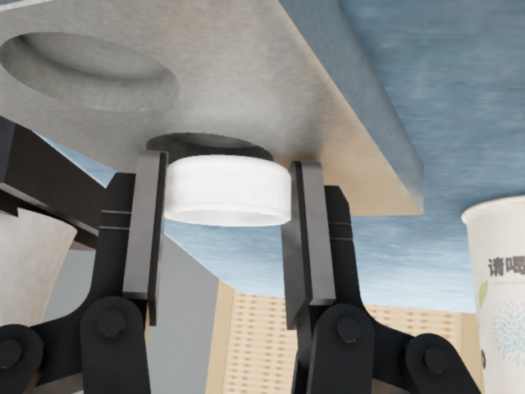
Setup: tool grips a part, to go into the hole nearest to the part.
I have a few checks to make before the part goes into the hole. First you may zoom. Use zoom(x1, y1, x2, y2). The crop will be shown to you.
zoom(30, 0, 350, 320)
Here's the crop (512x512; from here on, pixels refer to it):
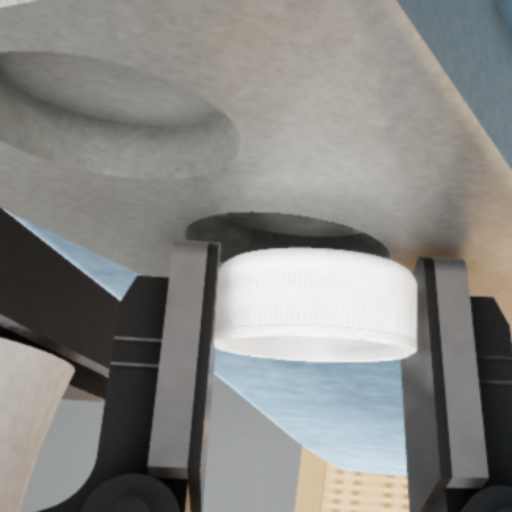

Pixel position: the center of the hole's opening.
[288, 248]

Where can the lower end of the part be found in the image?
[317, 267]

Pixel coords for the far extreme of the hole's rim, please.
[286, 276]

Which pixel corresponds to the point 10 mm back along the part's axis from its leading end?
[315, 329]

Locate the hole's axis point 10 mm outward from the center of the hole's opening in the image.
[281, 308]

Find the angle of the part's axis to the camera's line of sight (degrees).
78°

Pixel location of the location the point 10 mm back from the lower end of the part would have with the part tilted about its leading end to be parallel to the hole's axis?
[311, 328]

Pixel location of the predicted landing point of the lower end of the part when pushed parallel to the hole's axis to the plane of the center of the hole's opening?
[320, 247]

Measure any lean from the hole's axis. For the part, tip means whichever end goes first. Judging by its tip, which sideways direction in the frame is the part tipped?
Left

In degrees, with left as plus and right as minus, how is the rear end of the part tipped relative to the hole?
-3°

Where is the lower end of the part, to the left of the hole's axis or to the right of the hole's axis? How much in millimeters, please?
right, 5.1 mm

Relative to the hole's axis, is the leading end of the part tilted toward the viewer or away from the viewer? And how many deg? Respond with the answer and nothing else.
toward, 4°

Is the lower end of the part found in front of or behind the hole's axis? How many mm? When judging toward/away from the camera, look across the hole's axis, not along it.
in front, 2.3 mm
